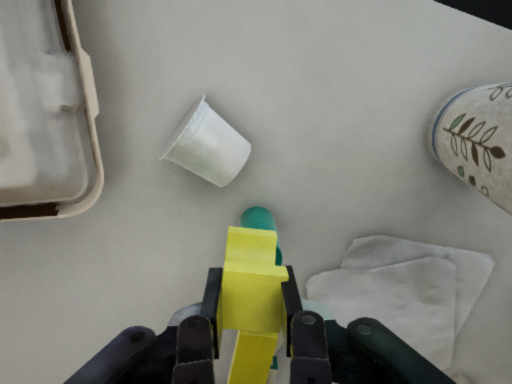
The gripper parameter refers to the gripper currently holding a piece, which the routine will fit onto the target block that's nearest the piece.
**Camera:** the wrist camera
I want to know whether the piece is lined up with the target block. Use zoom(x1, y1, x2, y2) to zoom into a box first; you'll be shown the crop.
zoom(160, 180, 340, 360)
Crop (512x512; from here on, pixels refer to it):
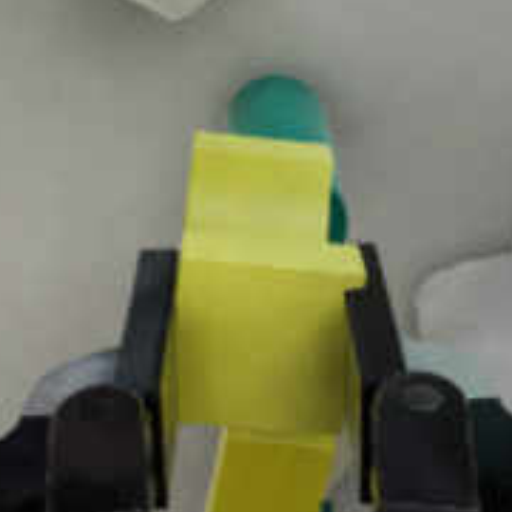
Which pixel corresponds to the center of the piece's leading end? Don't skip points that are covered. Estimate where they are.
(254, 200)
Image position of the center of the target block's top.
(285, 228)
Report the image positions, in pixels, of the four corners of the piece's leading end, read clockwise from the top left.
(194, 130), (330, 144), (312, 268), (180, 255)
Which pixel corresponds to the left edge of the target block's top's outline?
(221, 231)
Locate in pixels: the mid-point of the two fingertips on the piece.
(260, 292)
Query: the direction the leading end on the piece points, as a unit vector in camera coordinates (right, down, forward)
[-0.04, -0.22, 0.97]
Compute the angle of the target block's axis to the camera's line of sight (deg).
29.5
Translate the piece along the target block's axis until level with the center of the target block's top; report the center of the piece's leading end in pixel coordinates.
(254, 196)
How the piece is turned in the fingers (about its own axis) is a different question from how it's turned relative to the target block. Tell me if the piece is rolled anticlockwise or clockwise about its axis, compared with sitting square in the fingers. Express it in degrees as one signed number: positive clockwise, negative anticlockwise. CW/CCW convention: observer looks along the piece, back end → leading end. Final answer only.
8.4
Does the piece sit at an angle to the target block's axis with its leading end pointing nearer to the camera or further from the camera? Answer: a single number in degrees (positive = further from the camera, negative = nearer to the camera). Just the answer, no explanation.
5.4
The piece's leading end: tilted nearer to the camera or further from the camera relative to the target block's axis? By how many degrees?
5.4 deg further
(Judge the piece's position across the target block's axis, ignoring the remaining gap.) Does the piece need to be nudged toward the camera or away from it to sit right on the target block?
Away from it
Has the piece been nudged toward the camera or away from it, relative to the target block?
Toward it
